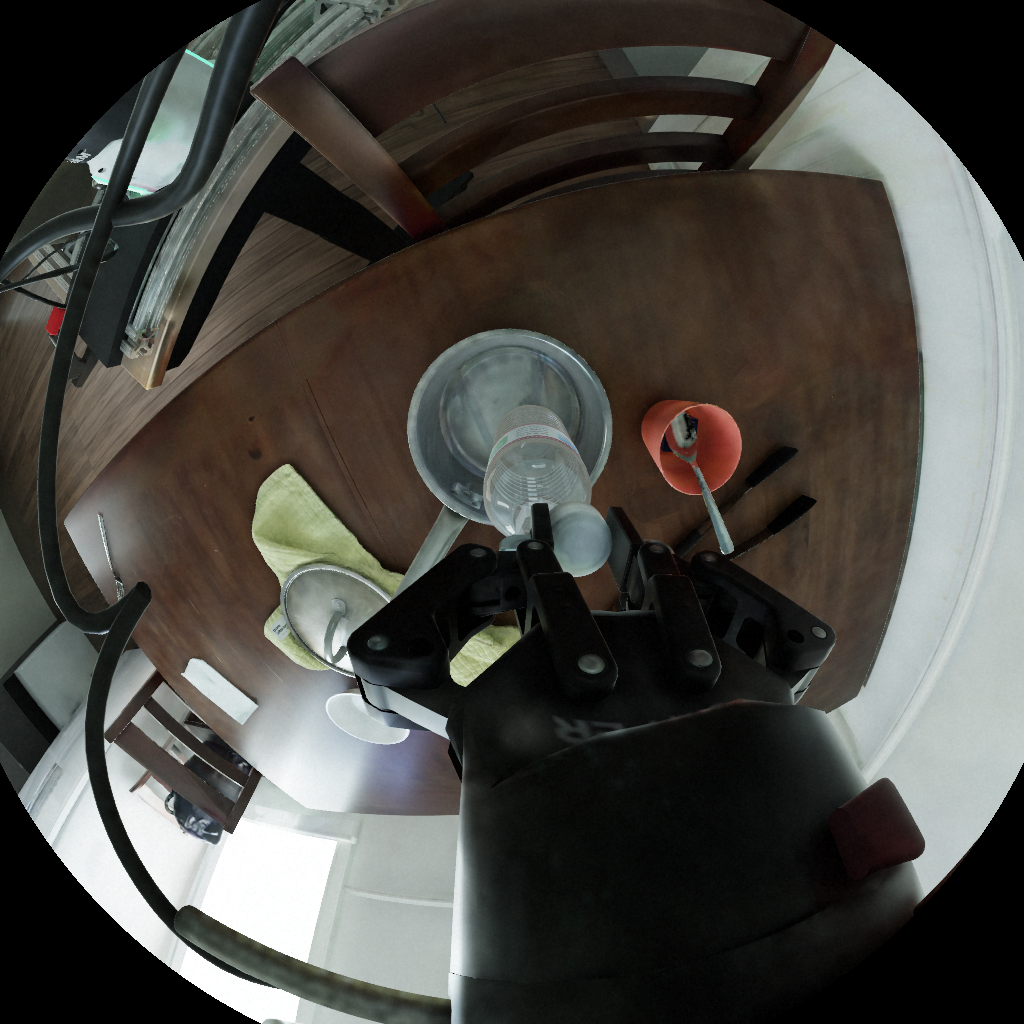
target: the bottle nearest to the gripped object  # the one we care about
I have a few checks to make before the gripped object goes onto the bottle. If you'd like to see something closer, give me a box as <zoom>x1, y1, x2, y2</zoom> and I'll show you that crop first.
<zoom>470, 460, 640, 630</zoom>
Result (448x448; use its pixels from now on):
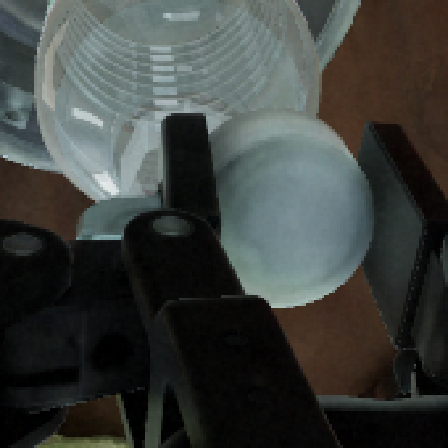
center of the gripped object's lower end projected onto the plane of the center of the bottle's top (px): (264, 166)
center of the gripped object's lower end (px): (270, 190)
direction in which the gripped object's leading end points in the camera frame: [-0.01, -0.29, 0.96]
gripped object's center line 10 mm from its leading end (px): (280, 211)

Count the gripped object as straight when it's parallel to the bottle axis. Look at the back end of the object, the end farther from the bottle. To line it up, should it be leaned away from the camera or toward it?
Away

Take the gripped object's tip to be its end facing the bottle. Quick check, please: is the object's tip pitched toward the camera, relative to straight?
No

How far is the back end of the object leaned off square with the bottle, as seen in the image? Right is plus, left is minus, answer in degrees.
3°
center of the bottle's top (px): (188, 191)
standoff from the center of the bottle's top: 9.4 mm
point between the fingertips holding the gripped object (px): (272, 168)

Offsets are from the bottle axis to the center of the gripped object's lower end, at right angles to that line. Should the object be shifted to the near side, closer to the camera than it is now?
No

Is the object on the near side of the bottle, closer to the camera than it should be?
Yes
